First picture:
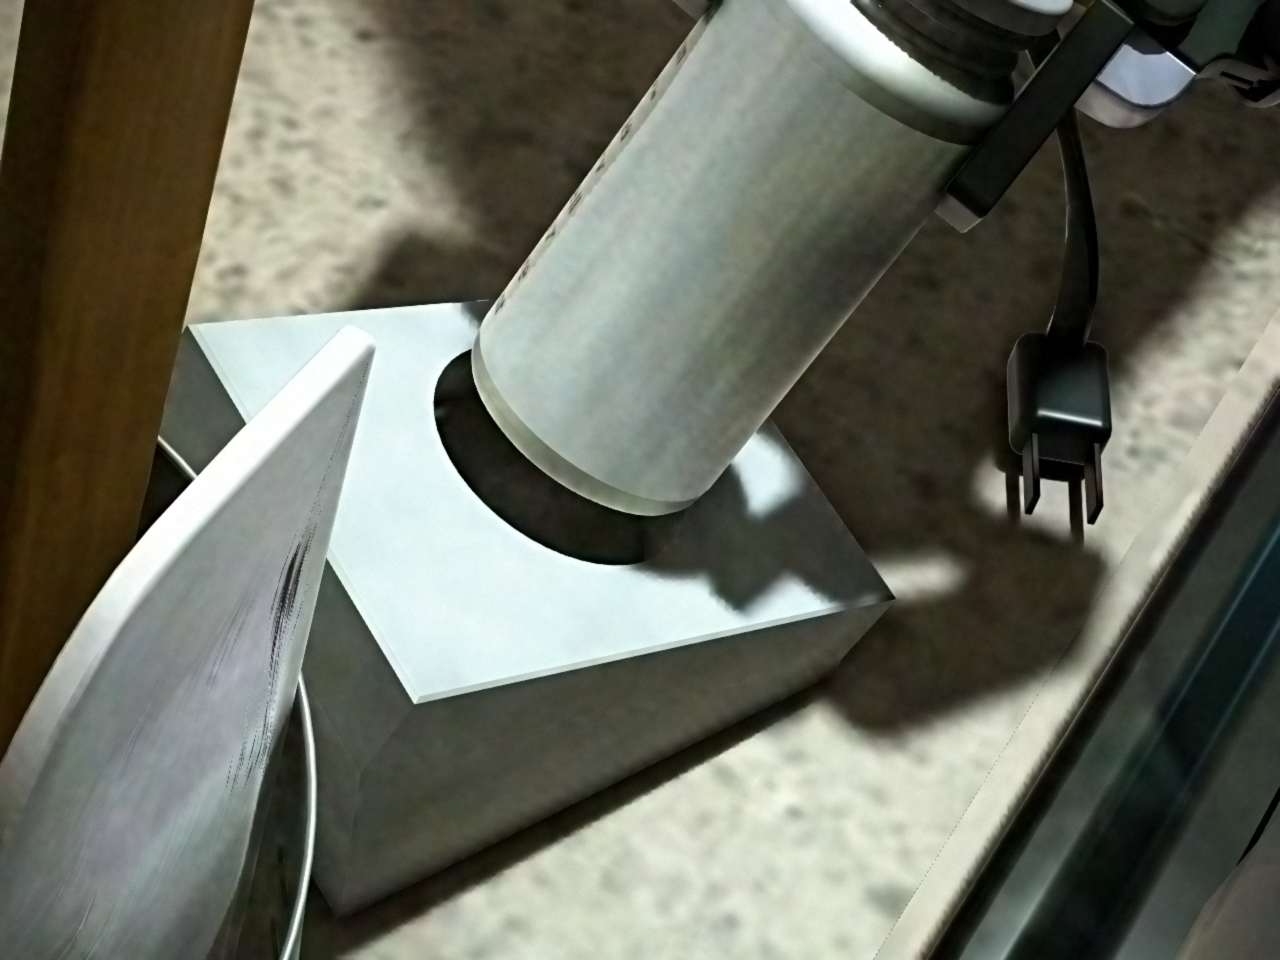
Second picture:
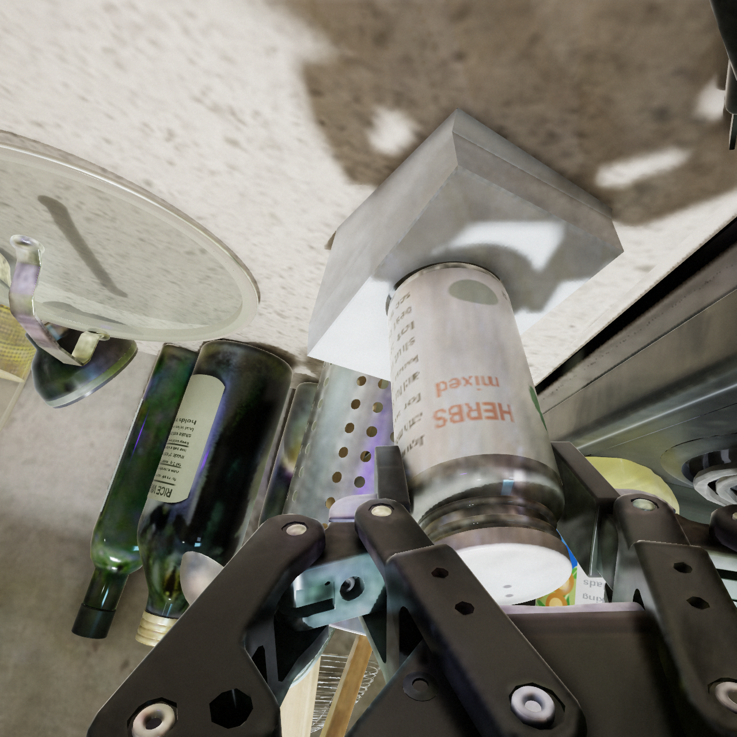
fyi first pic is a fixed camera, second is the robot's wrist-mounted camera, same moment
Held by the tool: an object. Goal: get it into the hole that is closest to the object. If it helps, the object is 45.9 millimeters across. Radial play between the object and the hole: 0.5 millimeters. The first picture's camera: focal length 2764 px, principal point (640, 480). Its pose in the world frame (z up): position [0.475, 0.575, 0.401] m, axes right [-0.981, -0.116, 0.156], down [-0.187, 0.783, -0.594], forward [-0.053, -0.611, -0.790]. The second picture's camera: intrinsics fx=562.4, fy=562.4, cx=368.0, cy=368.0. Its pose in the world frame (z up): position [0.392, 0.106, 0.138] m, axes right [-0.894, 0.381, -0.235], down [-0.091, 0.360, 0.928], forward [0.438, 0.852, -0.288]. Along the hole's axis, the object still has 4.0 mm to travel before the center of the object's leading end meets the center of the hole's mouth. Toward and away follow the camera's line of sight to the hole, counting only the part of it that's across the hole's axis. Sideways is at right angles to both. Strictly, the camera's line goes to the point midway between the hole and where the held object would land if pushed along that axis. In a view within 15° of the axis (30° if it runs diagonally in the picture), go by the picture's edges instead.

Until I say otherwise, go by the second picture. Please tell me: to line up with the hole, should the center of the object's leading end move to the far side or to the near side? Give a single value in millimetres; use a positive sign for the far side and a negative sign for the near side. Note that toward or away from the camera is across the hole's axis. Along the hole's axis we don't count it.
+3.8

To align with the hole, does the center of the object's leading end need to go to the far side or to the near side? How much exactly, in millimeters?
3.8 mm to the far side

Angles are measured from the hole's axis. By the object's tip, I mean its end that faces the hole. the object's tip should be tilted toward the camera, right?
yes

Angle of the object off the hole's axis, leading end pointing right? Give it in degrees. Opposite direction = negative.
-1
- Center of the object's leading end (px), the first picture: (581, 424)
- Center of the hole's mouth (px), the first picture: (561, 451)
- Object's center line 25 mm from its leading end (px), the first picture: (664, 315)
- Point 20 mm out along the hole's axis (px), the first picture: (622, 371)
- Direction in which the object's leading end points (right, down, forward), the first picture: [-0.54, 0.69, 0.49]
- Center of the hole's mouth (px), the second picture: (445, 305)
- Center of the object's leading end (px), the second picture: (446, 306)
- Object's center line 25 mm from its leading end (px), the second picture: (454, 353)
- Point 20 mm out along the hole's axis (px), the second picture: (450, 345)
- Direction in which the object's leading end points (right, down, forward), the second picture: [-0.02, -0.74, 0.67]
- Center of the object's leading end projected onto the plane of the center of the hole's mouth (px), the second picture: (445, 298)
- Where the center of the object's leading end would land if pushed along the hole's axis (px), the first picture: (569, 440)

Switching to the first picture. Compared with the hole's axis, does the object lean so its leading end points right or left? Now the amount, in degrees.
0°

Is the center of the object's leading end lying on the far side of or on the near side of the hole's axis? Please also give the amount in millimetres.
3.8 mm to the far side
